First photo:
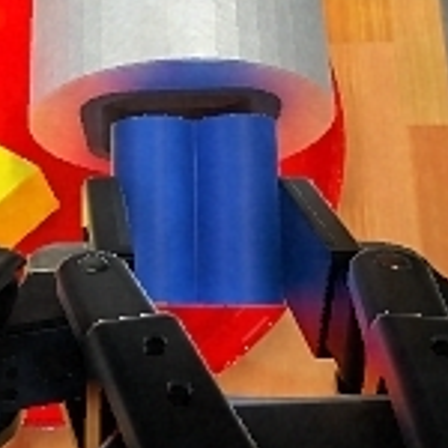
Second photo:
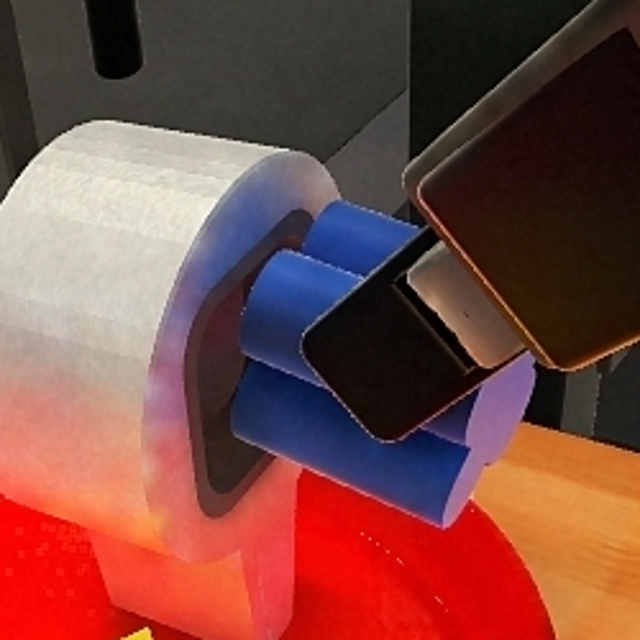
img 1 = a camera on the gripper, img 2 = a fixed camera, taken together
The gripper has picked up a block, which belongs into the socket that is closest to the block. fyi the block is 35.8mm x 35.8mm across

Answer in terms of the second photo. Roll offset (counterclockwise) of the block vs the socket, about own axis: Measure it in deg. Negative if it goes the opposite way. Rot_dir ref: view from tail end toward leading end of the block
-1.2
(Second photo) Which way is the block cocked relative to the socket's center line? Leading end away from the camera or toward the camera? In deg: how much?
toward, 5.3 degrees
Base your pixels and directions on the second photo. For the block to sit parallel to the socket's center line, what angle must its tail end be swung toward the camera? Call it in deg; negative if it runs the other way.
5.3
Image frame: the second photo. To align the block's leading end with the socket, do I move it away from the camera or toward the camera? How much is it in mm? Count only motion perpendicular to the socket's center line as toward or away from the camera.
away, 3.7 mm
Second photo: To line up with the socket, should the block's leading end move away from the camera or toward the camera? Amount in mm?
away, 3.7 mm
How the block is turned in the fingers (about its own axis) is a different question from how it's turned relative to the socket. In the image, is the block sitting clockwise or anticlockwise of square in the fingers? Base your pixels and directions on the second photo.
anticlockwise
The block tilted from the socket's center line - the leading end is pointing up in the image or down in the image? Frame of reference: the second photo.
up
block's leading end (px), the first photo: [190, 133]
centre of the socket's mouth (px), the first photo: [178, 129]
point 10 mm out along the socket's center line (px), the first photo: [179, 168]
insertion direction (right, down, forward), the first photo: [0.02, -0.93, 0.36]
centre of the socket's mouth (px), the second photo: [259, 366]
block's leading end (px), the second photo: [287, 320]
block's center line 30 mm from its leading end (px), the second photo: [451, 385]
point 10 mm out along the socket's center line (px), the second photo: [310, 379]
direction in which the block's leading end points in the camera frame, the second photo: [-0.82, -0.42, 0.39]
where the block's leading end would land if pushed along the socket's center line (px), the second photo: [263, 314]
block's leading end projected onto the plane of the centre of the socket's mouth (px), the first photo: [189, 114]
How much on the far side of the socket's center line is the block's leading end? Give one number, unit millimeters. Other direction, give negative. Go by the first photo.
-9.1
